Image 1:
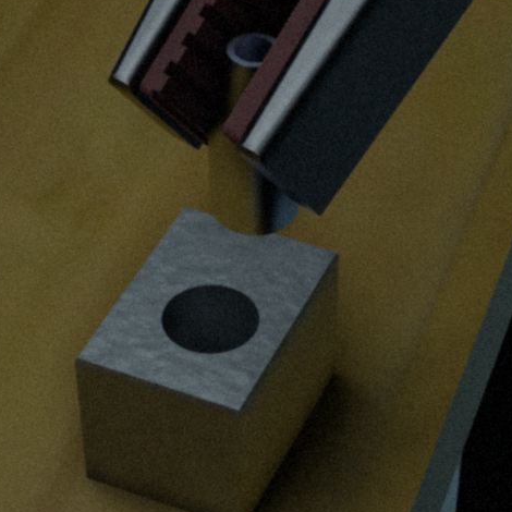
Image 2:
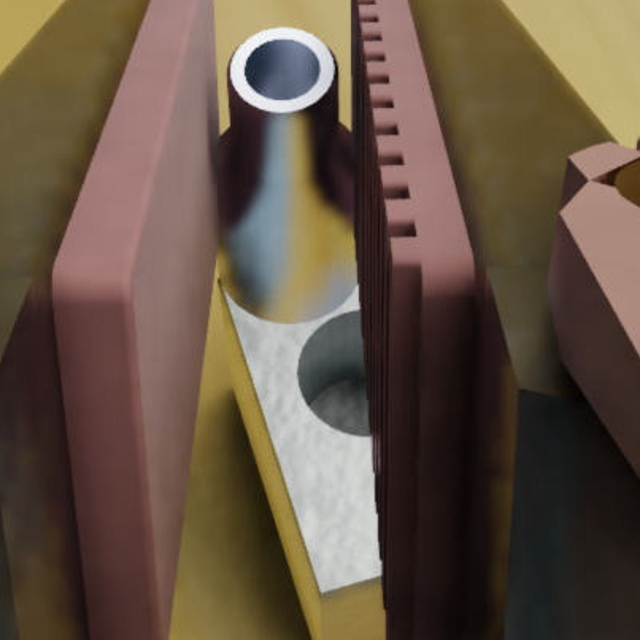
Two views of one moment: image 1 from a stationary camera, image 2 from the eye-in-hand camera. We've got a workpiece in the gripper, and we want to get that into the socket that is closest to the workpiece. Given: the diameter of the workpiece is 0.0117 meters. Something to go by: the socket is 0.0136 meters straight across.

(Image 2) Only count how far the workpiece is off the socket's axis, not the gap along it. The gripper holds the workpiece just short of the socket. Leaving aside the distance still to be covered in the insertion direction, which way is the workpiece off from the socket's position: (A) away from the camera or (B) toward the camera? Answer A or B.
B
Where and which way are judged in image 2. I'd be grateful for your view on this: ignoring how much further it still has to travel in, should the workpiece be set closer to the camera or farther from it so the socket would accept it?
farther
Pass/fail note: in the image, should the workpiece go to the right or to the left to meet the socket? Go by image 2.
To the right
